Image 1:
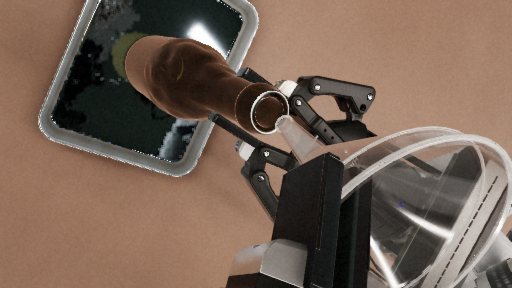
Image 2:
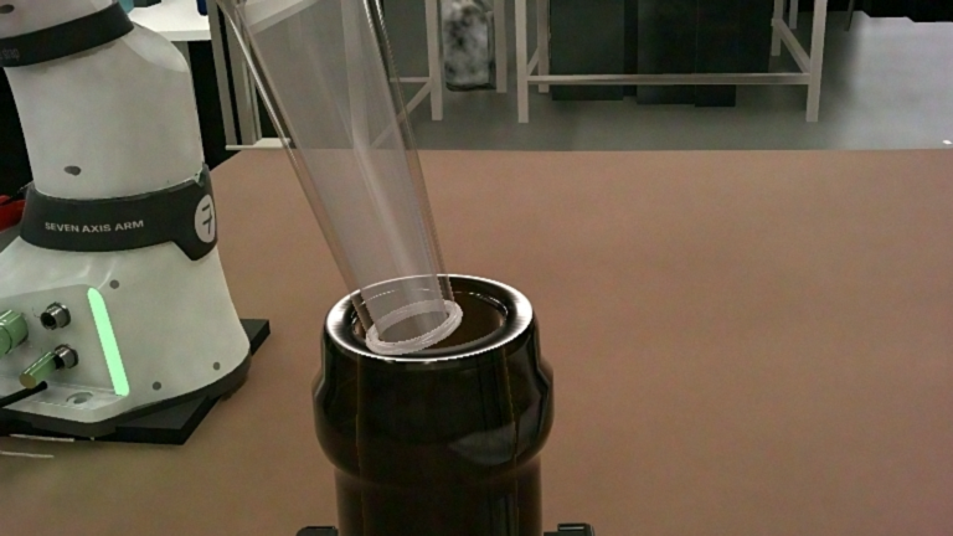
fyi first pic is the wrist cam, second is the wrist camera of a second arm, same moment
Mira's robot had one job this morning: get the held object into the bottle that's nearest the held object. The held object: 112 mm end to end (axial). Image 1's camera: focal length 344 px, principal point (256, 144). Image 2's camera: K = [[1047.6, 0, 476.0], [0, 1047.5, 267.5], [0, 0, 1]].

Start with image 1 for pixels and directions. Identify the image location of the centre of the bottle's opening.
(270, 112)
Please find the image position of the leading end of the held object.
(283, 123)
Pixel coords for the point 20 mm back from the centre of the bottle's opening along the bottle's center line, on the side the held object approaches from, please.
(288, 120)
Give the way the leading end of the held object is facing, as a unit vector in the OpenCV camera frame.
[-0.34, -0.48, 0.81]
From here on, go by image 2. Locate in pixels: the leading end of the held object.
(415, 332)
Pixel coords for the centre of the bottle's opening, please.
(429, 314)
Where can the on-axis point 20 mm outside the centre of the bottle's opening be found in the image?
(419, 169)
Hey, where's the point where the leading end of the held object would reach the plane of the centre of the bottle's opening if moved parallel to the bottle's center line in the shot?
(417, 352)
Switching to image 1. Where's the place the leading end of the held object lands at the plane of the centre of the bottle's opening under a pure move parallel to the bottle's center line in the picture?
(281, 122)
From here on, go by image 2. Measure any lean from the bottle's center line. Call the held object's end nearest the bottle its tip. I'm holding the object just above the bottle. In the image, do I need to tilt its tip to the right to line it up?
No
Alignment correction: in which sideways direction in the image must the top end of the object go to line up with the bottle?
Right
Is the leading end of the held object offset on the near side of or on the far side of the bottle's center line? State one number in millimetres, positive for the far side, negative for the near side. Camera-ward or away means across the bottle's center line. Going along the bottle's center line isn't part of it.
-11.0
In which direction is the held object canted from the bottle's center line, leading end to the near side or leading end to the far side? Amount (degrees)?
near side, 1 degree
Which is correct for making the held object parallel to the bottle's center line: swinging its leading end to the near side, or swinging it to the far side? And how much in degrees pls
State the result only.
far side, 1 degree
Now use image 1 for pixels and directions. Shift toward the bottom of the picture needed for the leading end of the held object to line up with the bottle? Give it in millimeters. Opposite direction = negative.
-2.8
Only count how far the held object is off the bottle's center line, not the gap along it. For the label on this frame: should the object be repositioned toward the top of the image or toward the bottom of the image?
Top
